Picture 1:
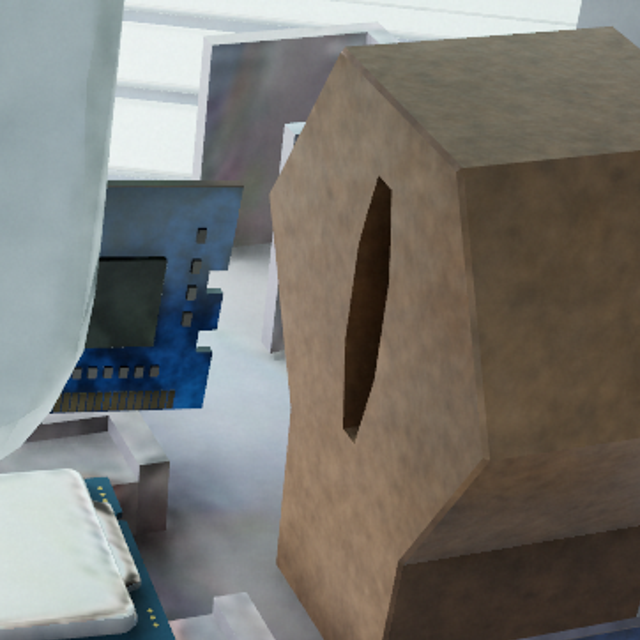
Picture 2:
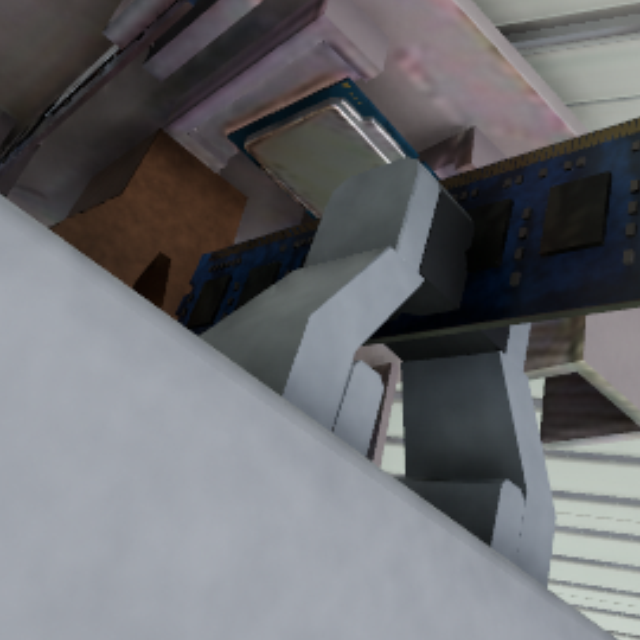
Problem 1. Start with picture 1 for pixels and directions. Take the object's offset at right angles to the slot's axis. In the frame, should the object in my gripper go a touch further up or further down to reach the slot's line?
down

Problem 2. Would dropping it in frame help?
Yes

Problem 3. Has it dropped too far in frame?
No

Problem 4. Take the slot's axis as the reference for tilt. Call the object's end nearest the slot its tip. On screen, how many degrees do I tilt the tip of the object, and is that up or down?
6°, up

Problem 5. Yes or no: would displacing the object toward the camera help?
No

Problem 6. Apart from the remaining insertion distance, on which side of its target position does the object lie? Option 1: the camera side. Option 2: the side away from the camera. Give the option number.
1

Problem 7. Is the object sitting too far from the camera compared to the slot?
No
